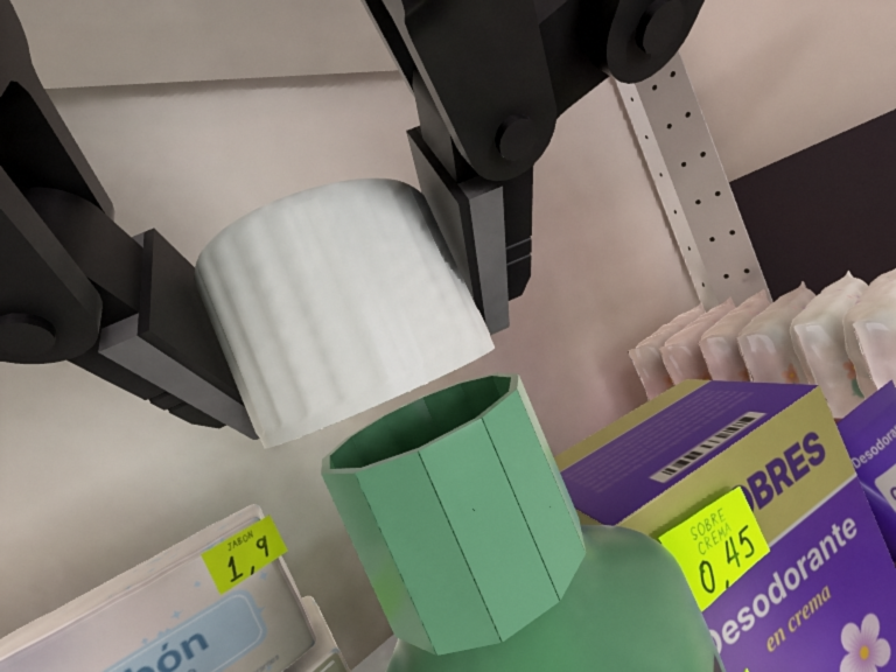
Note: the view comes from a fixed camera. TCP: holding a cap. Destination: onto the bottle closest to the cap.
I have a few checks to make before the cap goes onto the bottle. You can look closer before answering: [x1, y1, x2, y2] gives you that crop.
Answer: [190, 80, 640, 530]
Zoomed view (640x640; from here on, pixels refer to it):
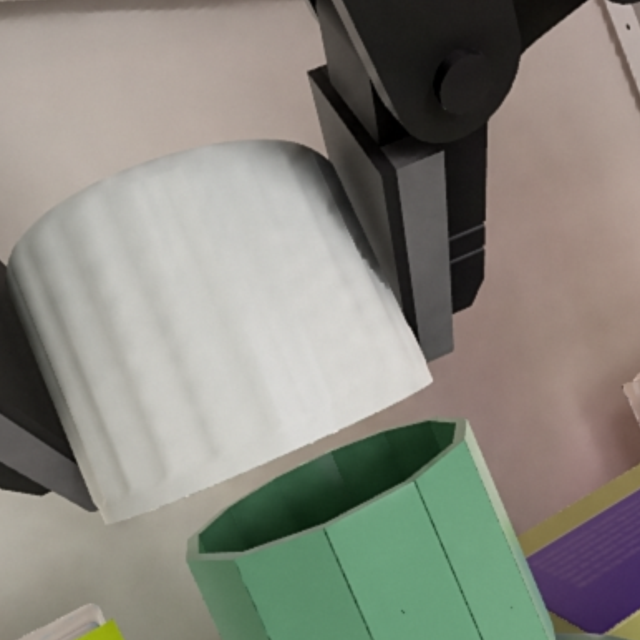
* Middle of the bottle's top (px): x=328, y=479
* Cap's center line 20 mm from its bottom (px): x=217, y=305
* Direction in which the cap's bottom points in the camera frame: [0.40, 0.92, -0.02]
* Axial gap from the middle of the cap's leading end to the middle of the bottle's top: 5.5 mm
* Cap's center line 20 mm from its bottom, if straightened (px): x=215, y=304
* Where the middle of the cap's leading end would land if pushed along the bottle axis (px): x=295, y=487
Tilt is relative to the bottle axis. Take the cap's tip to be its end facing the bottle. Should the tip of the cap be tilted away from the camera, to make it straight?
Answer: Yes
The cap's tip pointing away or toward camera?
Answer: toward
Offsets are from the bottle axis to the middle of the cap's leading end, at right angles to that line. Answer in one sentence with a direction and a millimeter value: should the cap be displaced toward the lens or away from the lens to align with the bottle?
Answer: It should be displaced 3.5 mm toward the lens.
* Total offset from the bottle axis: 5.5 mm
